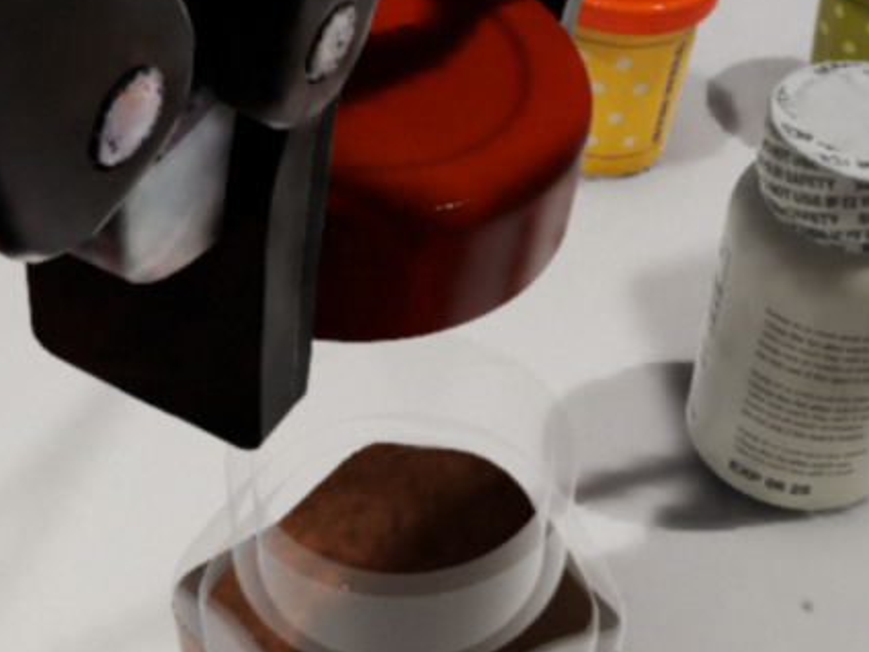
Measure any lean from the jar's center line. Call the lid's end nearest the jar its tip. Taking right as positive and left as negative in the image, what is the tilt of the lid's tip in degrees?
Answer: -6°
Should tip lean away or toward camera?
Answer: toward
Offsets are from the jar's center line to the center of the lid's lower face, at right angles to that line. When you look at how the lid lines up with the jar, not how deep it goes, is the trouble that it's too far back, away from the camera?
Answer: Yes
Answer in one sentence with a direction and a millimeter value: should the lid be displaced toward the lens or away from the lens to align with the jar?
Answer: It should be displaced 4.5 mm toward the lens.
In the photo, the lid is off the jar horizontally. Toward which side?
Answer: The left side
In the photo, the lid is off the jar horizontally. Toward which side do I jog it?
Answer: The right side
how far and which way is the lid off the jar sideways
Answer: 6.7 mm left
